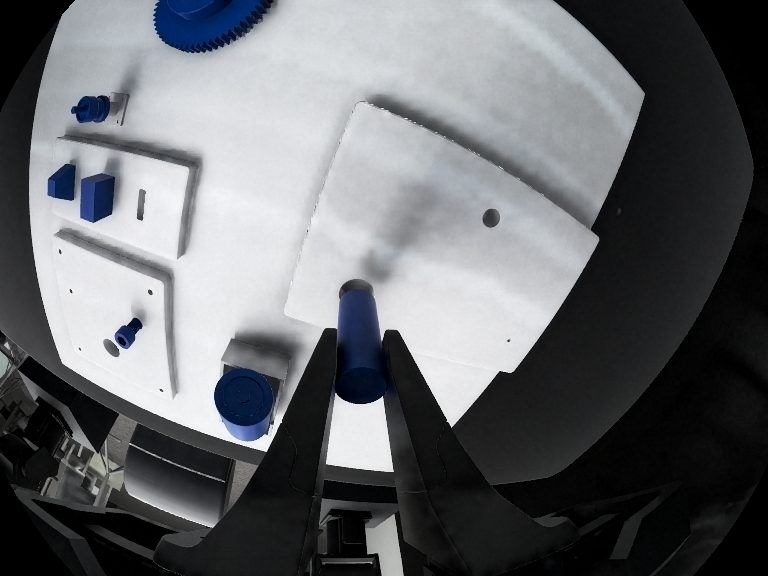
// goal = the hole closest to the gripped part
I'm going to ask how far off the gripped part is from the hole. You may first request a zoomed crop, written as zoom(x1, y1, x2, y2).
zoom(280, 260, 480, 460)
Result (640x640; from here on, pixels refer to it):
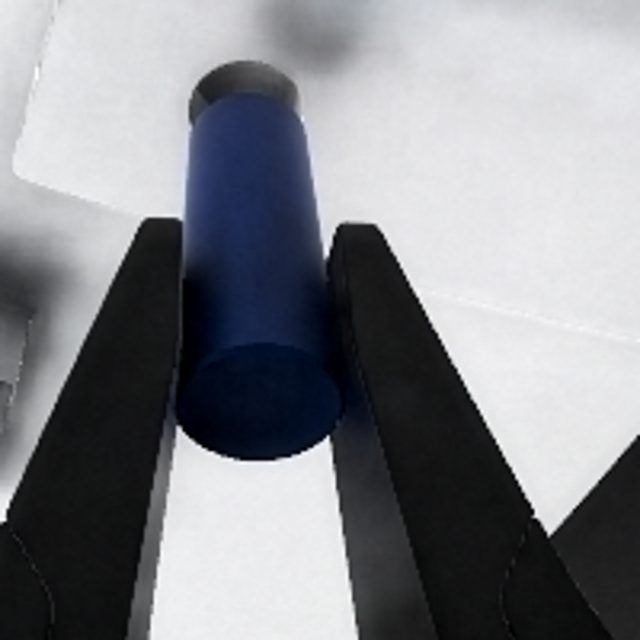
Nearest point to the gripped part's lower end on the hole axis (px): [247, 157]
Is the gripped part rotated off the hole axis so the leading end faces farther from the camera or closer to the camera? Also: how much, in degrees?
Farther, 1 degree
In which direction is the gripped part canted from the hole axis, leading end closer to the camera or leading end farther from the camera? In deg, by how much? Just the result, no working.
Farther, 1 degree
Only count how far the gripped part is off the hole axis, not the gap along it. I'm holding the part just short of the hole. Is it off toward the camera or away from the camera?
It's off toward the camera.
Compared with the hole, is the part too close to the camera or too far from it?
Too close
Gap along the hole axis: 12 mm
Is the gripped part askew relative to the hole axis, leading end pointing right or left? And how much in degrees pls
0 degrees
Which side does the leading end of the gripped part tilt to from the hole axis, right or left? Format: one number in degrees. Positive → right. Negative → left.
0
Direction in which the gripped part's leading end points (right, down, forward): [-0.10, -0.45, 0.89]
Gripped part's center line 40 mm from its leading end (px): [256, 345]
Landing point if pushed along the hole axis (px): [246, 99]
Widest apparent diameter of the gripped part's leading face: 118 px
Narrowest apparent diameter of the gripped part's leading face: 102 px
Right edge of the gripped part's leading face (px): [307, 141]
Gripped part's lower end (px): [248, 144]
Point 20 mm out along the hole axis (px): [249, 187]
